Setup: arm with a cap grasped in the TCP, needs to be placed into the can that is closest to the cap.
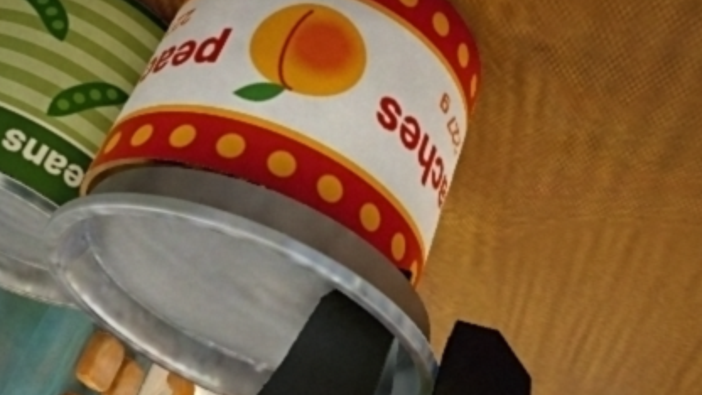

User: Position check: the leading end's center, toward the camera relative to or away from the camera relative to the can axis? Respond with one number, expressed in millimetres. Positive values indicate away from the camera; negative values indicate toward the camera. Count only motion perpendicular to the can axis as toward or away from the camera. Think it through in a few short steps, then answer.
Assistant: Leading end at (251, 284), can at (238, 263)
Gap along the axis ≈ 9.2 mm
Pushed straight in, it lands at (270, 237)
Its miss has a component of 36.8 px toward the camera
Scale that way ≈ 2.24 px/mm
Offset = 36.8 / 2.24 = 16.4 mm
Answer: -16.4
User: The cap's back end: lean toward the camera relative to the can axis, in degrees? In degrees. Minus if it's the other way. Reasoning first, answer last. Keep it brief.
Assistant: Leading end at (251, 284)
10 mm back along its center line: (228, 336)
If it were straight, that would be at (228, 337)
The difference has a component of 1.1 px toward the camera
At about 1.9 px/mm, that's 1.1 / 1.9 = 0.6 mm
Its back end leans asin(0.6 / 10) = 3° that way, so its leading end points away from the camera
Answer: 3
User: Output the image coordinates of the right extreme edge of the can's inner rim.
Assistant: (392, 330)
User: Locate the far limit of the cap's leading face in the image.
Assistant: (223, 342)
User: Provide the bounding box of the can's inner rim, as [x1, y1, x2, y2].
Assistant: [85, 161, 399, 343]
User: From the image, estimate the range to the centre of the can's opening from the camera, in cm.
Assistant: 15.3 cm
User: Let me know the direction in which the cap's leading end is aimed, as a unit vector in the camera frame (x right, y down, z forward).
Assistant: [0.36, -0.79, 0.49]
